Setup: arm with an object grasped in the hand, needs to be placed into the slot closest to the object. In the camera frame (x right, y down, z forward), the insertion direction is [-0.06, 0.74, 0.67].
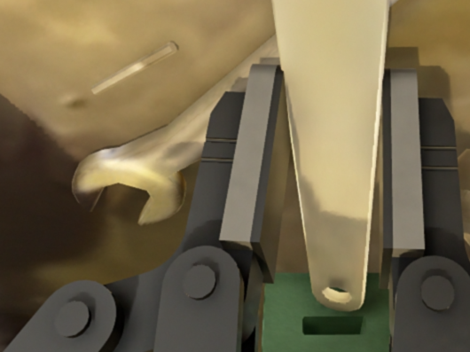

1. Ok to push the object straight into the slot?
Not yet. Swing the object's tail end 4° right, pivoting on its leading end. Twist it 14° counterclockwise, as seen from its tail end. Shift the object 5 mm to the near side. Then slide it straight in.
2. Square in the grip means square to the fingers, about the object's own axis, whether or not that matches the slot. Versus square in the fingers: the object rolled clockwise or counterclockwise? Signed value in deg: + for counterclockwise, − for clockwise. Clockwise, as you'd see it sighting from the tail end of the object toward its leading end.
-9
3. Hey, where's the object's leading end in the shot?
(338, 306)
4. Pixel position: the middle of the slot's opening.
(334, 325)
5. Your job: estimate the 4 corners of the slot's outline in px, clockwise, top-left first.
(302, 316), (365, 316), (366, 334), (302, 335)
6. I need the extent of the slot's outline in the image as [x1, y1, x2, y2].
[302, 316, 366, 335]
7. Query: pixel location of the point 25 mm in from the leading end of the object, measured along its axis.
(337, 262)
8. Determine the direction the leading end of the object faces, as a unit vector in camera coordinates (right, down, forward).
[0.02, 0.75, 0.67]
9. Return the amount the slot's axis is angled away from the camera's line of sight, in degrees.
24°
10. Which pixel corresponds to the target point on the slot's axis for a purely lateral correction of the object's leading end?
(334, 323)
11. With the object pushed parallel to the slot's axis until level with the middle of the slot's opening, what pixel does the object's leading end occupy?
(338, 308)
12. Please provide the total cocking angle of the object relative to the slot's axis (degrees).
4°
